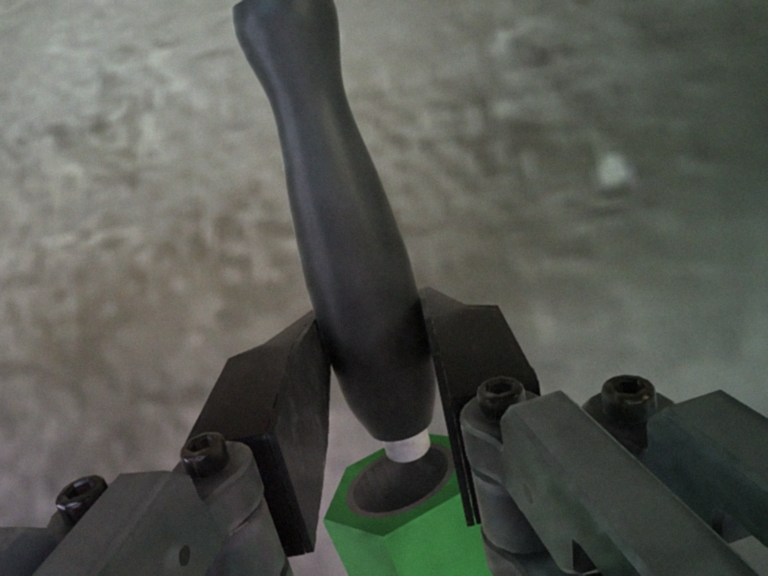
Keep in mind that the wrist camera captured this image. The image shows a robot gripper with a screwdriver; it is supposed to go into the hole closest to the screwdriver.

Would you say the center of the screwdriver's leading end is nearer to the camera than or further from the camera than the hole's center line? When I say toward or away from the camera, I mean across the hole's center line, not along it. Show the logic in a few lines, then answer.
Leading end at (408, 449), hole at (400, 477)
Gap along the axis ≈ 3.0 mm
Pushed straight in, it lands at (413, 460)
Its miss has a component of 10.0 px further from the camera
Scale that way ≈ 2.28 px/mm
Offset = 10.0 / 2.28 = 4.4 mm
Final answer: further

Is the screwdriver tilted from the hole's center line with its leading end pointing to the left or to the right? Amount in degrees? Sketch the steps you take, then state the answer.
Leading end at (408, 449)
50 mm back along its center line: (349, 242)
If it were straight, that would be at (323, 247)
The difference has a component of 24.8 px to the right
At about 4.89 px/mm, that's 24.8 / 4.89 = 5.1 mm
Its rear end leans asin(5.1 / 50) = 6° that way, so its leading end points to the left
Final answer: left, 6°

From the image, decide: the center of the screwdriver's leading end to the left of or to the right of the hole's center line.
right

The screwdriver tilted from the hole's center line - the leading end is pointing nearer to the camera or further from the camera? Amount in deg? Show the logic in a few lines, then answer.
If it were straight, the screwdriver would be seen about 62° from end-on
It's seen about 56° from end-on
Its rear end leans 62 - 56 = 6° nearer to the camera, so its leading end points further from the camera
Final answer: further, 6°
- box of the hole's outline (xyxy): [352, 446, 448, 512]
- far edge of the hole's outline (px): (391, 454)
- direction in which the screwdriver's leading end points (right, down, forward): [0.25, 0.91, 0.32]
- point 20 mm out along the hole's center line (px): (366, 399)
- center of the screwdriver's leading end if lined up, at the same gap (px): (395, 466)
